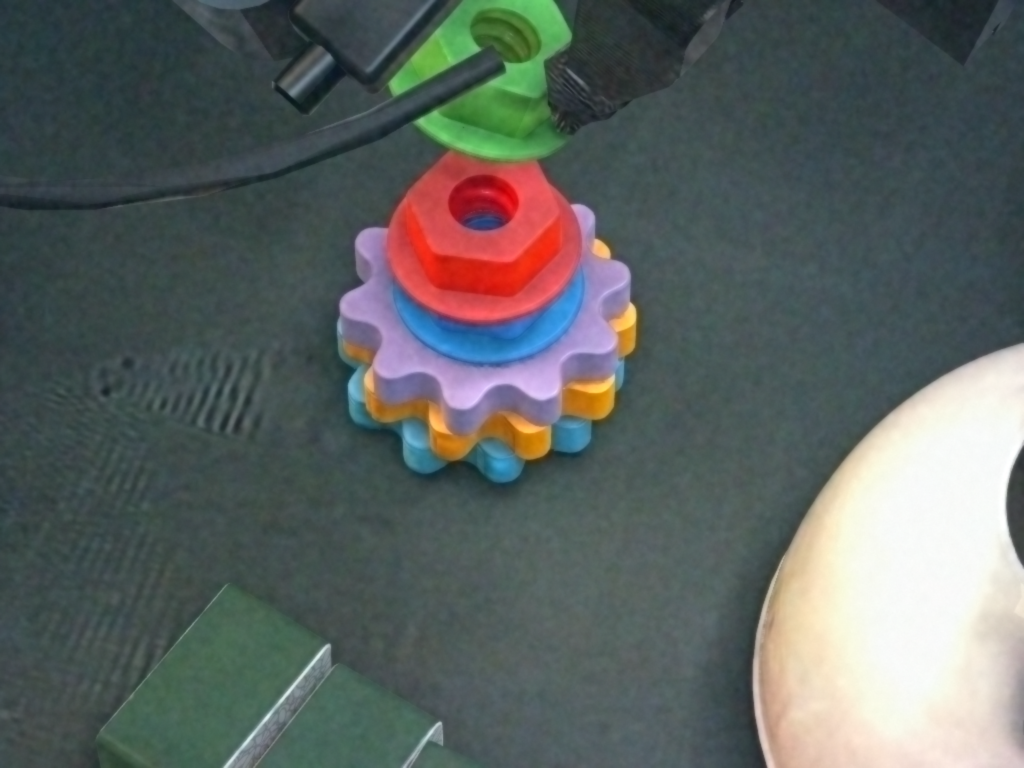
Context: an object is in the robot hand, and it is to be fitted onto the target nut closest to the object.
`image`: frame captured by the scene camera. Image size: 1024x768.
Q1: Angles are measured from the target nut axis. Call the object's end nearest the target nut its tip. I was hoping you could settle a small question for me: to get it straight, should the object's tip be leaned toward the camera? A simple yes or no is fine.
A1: No
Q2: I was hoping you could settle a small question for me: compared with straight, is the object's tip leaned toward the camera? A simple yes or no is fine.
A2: Yes
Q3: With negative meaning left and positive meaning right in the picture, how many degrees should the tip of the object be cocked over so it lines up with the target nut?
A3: 17.1°
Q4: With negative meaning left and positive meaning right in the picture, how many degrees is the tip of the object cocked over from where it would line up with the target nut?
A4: -17.1°
